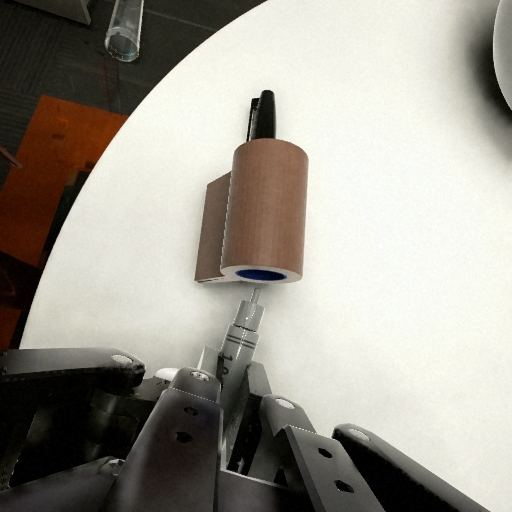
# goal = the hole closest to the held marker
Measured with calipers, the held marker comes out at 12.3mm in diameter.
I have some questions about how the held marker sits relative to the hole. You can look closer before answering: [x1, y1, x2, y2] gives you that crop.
[190, 240, 360, 410]
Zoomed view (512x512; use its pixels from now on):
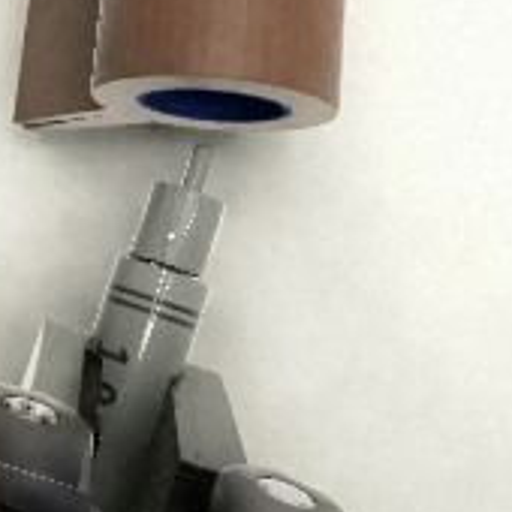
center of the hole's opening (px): (214, 106)
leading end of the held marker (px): (206, 144)
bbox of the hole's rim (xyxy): [143, 90, 285, 121]
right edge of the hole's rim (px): (285, 113)
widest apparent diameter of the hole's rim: 143 px
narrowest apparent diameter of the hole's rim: 30 px
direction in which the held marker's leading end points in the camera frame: [0.31, -0.92, 0.25]
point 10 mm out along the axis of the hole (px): (207, 185)
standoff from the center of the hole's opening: 5 mm
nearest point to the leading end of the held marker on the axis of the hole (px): (211, 142)
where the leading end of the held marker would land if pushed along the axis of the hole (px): (209, 110)
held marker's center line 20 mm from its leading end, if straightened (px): (192, 305)

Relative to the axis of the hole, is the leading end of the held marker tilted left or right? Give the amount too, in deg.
13 degrees right

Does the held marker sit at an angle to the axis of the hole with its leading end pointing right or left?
right
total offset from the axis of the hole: 2 mm
